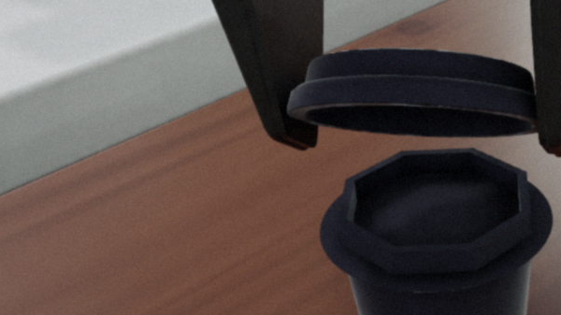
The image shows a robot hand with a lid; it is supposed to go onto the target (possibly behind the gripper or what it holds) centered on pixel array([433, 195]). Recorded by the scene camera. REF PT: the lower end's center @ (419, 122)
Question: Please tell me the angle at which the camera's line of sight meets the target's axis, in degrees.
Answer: 58°

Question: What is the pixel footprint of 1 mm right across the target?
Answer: 6.6

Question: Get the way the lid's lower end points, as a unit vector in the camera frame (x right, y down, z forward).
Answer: [-0.04, 1.00, -0.06]

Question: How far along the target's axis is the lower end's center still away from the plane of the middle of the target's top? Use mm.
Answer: 14.8 mm

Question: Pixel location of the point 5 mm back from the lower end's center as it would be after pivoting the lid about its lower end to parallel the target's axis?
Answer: (416, 90)

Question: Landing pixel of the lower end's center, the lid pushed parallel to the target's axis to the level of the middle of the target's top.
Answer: (427, 211)

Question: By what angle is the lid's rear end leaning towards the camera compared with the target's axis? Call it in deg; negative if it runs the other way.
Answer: -35

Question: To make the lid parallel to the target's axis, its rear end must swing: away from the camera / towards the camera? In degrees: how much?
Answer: Towards, 35°

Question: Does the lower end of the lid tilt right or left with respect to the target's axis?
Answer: Left

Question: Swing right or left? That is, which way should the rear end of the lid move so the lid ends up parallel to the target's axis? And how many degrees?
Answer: Left, 7°

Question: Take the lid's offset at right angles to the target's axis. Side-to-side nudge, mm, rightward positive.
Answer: 1.1 mm

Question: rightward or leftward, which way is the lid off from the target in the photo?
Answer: leftward

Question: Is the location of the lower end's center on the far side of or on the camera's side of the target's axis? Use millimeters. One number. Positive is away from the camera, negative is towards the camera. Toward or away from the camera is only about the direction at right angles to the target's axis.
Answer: -4.2

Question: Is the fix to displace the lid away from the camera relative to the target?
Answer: Yes

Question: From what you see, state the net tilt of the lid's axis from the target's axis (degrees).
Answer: 35°
